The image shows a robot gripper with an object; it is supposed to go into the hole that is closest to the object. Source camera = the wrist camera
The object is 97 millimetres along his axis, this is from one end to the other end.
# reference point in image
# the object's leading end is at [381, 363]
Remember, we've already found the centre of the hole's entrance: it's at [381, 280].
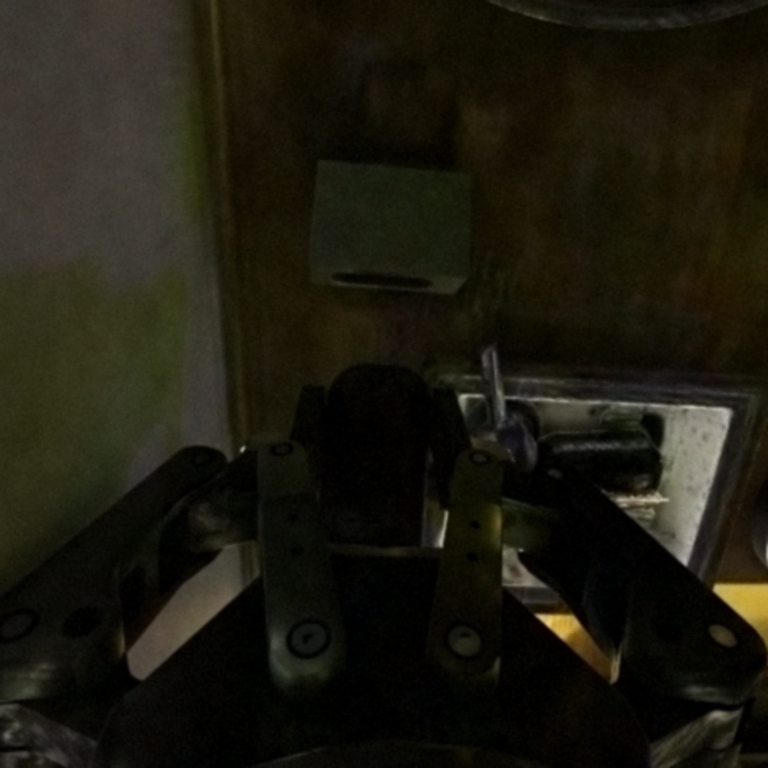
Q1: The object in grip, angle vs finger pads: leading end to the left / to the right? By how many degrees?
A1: 0.7° right
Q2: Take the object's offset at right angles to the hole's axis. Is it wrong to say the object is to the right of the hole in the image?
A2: No
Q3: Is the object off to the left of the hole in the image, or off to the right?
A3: It's off to the right.
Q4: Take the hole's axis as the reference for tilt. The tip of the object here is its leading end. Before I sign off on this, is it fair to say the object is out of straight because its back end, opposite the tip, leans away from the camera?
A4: Yes
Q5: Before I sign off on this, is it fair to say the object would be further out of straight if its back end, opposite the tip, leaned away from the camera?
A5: Yes
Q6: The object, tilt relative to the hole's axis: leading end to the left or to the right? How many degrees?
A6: 0.4° right
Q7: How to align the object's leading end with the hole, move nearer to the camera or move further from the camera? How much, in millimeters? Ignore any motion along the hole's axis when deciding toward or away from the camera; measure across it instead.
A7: Can't tell exactly from this view: probably between 3 mm further and 13 mm further. I'd look again from closer, or from another side.
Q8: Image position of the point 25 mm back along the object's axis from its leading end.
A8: [376, 437]
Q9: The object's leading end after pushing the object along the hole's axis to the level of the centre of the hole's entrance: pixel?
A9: [387, 276]
